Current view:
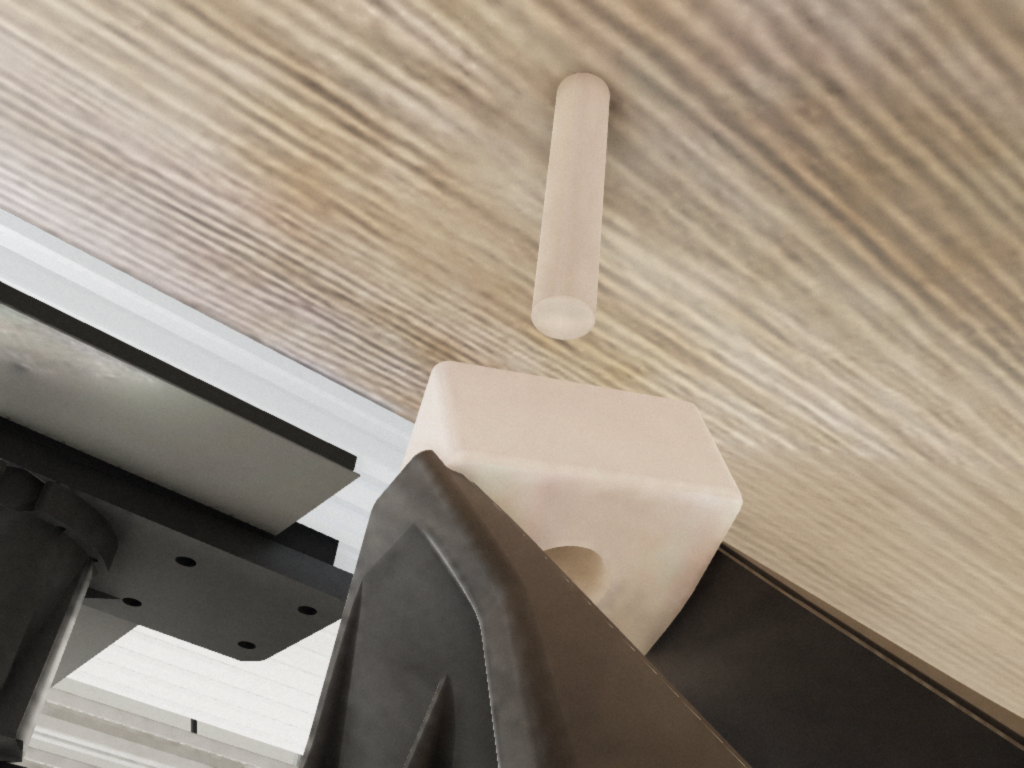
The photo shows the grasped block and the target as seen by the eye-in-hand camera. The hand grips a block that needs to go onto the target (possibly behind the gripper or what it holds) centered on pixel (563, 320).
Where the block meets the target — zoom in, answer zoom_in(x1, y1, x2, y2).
zoom_in(260, 70, 790, 600)
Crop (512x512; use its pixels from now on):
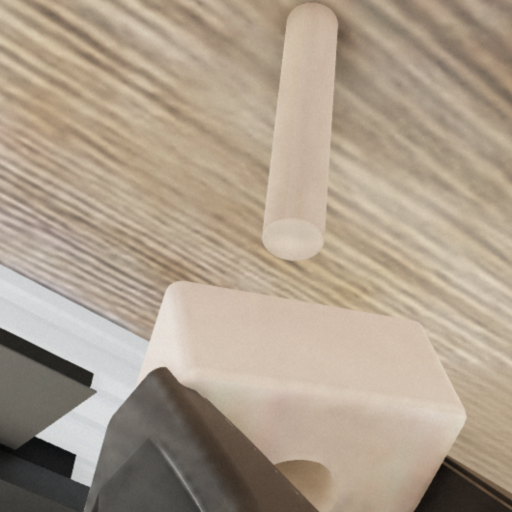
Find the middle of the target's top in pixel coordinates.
(292, 241)
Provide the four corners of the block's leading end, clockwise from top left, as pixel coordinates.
(170, 276), (426, 321), (336, 499), (105, 473)
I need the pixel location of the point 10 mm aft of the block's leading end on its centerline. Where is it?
(278, 461)
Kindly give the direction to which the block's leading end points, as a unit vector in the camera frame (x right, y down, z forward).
[-0.16, -0.58, 0.80]
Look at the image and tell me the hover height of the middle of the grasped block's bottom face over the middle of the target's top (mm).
30.5
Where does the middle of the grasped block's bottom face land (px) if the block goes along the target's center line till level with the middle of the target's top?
(282, 207)
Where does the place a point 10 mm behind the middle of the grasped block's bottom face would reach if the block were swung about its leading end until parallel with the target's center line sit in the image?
(253, 477)
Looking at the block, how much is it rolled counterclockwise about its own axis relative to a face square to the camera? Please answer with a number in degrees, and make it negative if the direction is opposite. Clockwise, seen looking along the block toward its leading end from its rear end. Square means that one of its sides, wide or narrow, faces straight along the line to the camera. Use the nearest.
-30
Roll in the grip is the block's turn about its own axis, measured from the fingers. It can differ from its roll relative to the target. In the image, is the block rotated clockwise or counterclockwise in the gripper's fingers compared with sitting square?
counterclockwise
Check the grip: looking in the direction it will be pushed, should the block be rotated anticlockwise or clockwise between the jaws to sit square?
It should be rotated clockwise between the jaws.
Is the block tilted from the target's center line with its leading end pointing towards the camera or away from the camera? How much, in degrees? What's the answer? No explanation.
17° away
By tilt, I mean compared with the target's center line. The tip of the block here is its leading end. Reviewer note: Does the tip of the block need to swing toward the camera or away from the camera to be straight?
The tip needs to swing 17° toward the camera.
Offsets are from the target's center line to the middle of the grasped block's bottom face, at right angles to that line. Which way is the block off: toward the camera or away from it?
Toward the camera, 6.6 mm.
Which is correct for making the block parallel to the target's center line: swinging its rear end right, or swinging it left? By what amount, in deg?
14° left
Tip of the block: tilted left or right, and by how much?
Left by 14°
